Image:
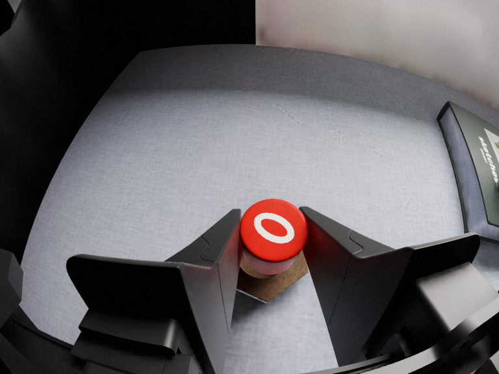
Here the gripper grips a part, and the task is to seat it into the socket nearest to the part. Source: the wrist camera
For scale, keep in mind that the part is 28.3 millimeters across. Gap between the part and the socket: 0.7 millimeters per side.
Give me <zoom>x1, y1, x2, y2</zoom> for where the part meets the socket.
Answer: <zoom>200, 180, 330, 310</zoom>
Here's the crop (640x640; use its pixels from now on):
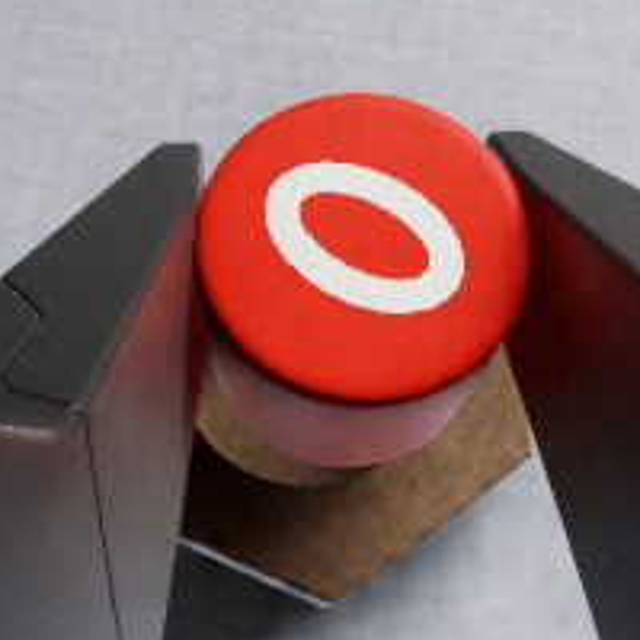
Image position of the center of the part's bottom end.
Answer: (344, 338)
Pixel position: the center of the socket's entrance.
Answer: (307, 359)
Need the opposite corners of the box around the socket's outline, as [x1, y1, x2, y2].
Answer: [178, 239, 435, 486]
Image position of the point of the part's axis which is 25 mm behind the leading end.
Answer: (360, 254)
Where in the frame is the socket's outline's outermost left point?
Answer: (178, 360)
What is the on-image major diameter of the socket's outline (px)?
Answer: 257 px
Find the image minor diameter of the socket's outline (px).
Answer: 245 px
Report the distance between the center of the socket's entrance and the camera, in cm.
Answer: 13.1 cm
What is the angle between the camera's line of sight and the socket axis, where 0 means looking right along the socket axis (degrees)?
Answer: 14 deg
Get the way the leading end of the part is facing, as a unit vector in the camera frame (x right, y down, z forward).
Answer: [0.03, 0.53, 0.85]
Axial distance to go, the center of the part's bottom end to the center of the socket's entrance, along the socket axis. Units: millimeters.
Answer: Hard to tell from nearly end-on: roughly 5 to 19 mm. A look from the side would settle it.
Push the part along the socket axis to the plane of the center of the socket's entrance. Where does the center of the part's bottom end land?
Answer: (339, 363)
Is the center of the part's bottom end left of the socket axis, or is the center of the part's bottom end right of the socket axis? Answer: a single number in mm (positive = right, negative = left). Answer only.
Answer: 4
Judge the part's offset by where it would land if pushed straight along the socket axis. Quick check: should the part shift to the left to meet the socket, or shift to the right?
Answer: It should shift to the left.
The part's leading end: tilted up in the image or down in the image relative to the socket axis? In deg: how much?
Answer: down, 2 deg
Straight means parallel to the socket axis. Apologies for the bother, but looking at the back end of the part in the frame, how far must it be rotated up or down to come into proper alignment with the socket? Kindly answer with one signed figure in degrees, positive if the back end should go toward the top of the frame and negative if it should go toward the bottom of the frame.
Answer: -2°
